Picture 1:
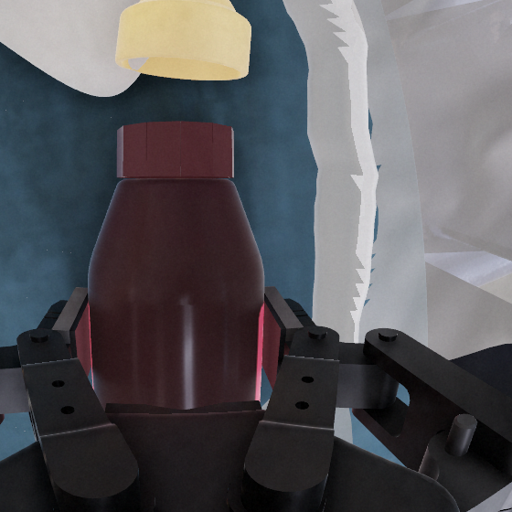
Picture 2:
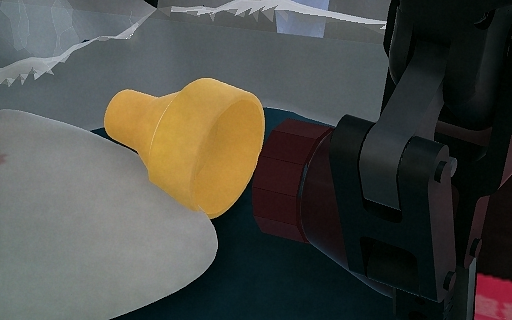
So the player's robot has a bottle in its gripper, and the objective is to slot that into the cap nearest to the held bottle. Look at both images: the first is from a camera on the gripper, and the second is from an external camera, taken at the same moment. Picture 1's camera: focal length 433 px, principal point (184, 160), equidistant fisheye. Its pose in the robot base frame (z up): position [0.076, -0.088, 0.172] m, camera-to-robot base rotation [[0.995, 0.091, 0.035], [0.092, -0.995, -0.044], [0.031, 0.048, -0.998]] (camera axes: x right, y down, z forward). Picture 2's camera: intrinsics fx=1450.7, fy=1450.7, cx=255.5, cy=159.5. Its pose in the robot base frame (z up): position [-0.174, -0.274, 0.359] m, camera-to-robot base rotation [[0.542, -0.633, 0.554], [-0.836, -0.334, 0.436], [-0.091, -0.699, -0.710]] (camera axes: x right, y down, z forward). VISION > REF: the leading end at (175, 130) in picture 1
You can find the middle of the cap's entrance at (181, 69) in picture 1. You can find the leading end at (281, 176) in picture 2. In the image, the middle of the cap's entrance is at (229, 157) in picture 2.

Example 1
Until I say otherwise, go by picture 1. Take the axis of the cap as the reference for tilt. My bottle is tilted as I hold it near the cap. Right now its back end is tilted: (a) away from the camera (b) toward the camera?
b

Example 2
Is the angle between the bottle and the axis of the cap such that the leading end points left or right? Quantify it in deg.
5° left
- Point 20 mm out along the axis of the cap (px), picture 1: (175, 131)
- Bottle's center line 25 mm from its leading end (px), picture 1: (175, 208)
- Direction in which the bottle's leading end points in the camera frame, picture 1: [0.00, -1.00, 0.07]
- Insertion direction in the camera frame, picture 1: [0.09, -0.99, -0.04]
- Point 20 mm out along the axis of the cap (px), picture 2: (282, 178)
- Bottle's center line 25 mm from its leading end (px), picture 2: (353, 193)
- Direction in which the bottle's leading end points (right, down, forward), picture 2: [-0.87, -0.20, 0.46]
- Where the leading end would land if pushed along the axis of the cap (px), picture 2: (229, 155)
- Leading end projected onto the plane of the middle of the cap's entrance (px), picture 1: (181, 69)

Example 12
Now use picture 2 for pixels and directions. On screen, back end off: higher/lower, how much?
Higher, 8°

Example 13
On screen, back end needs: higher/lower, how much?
Lower, 8°
